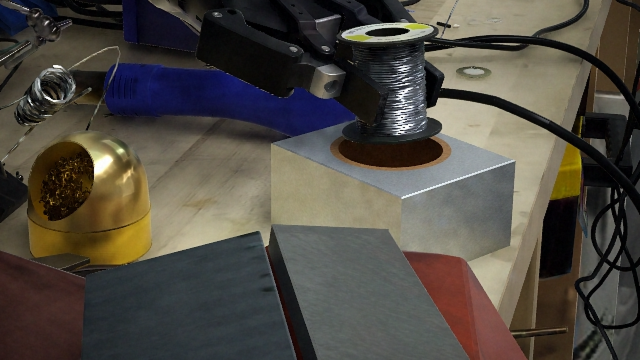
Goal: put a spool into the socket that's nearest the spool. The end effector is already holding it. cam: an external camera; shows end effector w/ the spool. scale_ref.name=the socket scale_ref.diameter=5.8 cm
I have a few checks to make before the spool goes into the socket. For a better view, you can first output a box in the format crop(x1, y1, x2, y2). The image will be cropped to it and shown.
crop(290, 0, 550, 260)
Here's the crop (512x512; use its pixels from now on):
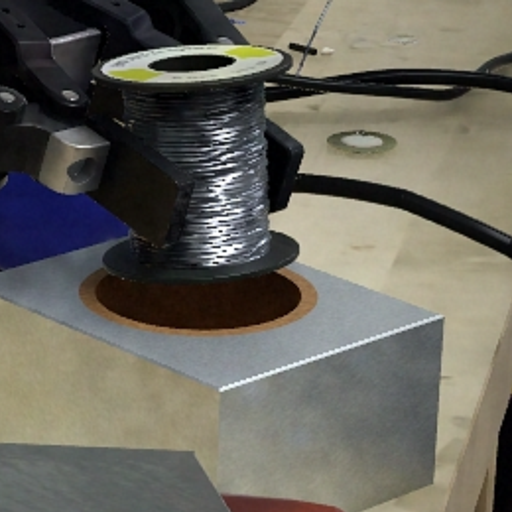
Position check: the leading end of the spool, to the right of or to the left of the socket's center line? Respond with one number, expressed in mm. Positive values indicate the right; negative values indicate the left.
+0.5
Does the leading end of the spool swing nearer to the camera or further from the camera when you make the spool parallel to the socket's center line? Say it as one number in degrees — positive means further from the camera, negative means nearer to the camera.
+4
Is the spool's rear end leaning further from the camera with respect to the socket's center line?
Yes
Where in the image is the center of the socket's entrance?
x=198, y=292
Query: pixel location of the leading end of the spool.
x=201, y=257
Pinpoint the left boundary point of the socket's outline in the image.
x=94, y=290
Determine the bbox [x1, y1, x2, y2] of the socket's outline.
[95, 258, 301, 329]
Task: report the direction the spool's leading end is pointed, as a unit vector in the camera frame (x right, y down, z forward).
[0.07, 0.95, 0.29]
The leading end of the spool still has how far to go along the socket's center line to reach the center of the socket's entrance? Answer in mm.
10.7 mm
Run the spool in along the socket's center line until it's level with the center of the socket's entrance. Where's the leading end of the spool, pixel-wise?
x=200, y=293
